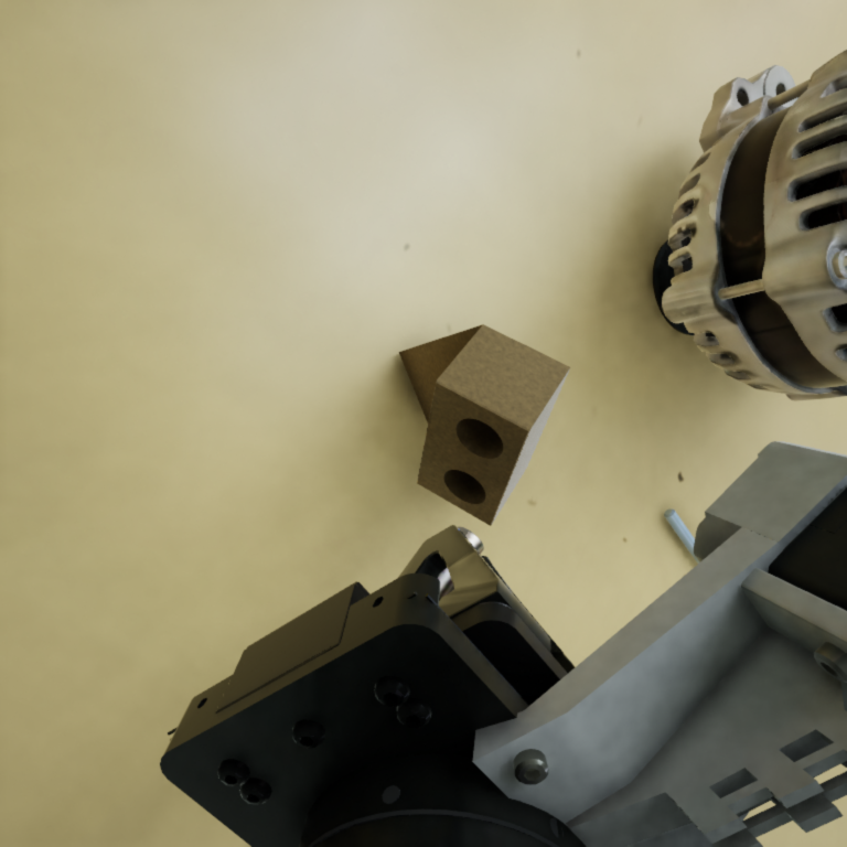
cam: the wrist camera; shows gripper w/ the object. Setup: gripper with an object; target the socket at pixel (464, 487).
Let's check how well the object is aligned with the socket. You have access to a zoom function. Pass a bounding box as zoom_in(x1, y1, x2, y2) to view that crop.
zoom_in(400, 450, 560, 610)
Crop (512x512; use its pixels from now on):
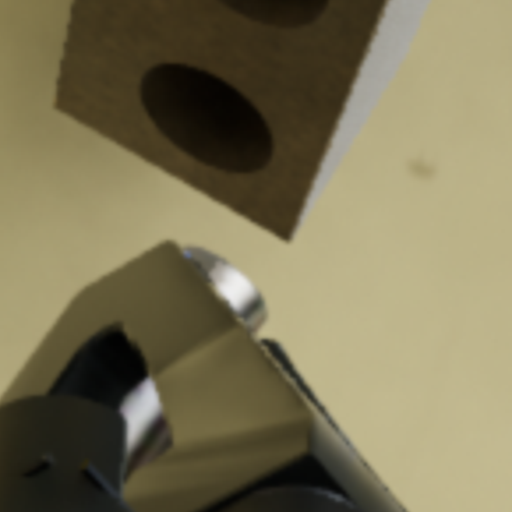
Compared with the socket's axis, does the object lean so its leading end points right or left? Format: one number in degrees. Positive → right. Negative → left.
4
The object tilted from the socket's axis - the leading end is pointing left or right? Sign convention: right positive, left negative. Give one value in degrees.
4
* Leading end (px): [222, 281]
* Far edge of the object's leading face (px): [211, 298]
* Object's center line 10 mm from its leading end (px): [169, 352]
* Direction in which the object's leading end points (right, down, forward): [0.60, -0.67, 0.44]
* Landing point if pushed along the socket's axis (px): [285, 182]
